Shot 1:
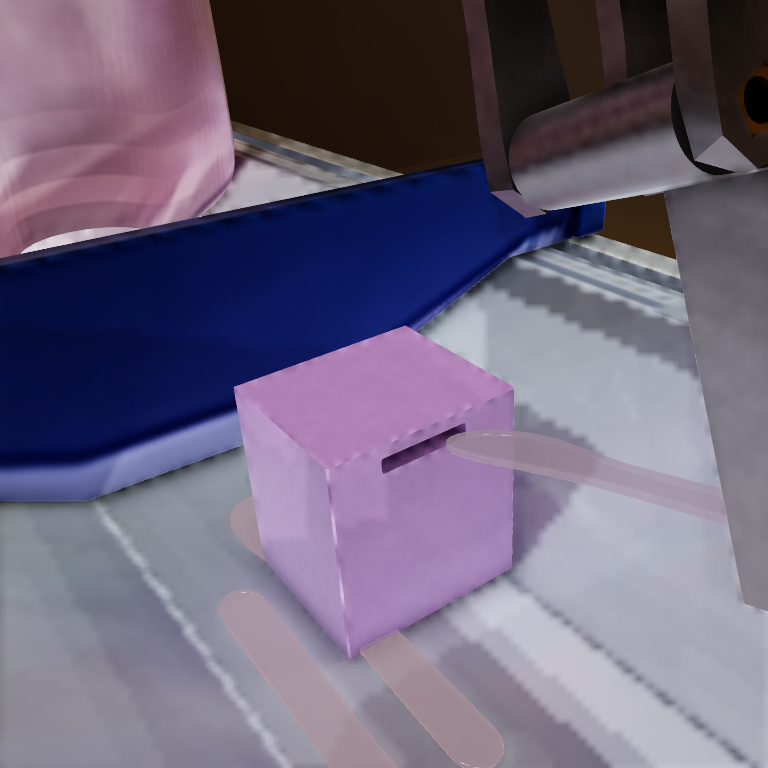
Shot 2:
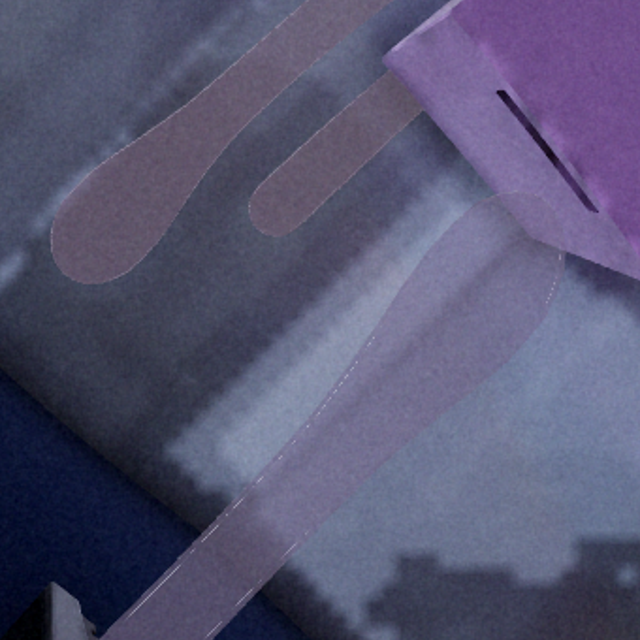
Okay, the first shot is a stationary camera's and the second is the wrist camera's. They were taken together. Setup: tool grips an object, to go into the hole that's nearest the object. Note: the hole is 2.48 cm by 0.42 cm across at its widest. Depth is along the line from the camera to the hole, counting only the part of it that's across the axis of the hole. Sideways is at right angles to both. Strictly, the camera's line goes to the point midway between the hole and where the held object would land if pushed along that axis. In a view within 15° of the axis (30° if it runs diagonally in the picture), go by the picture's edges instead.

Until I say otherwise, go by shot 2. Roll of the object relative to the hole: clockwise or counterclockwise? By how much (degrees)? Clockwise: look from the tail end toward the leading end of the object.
clockwise, 12°
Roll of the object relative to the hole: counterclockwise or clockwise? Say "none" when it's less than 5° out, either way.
clockwise
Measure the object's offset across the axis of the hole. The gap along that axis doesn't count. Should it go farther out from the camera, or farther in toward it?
Farther out from the camera, 1.5 mm.
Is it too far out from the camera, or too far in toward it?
Too far in toward the camera, 1.5 mm.
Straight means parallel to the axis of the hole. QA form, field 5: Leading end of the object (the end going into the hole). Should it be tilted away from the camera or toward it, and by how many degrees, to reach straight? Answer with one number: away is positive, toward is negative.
-18°
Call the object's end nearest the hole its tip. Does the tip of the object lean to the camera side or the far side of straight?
It leans to the far side, by 18°.
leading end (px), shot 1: [464, 435]
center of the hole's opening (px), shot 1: [424, 447]
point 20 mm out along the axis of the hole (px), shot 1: [479, 487]
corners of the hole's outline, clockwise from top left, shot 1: [381, 459], [465, 422], [465, 436], [382, 474]
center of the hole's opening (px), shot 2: [548, 152]
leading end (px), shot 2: [555, 215]
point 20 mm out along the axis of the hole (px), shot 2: [454, 237]
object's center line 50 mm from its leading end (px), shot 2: [324, 464]
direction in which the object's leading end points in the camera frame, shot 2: [0.66, -0.70, 0.27]
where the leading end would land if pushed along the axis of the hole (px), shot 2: [585, 187]
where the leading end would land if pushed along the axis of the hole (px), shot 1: [447, 423]
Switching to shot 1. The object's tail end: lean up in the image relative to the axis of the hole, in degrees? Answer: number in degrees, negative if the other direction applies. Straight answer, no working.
10
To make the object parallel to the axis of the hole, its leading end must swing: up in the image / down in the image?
up
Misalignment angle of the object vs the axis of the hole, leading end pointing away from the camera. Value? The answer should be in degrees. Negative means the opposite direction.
15
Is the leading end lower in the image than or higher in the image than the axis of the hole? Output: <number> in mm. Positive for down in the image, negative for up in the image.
-7.8
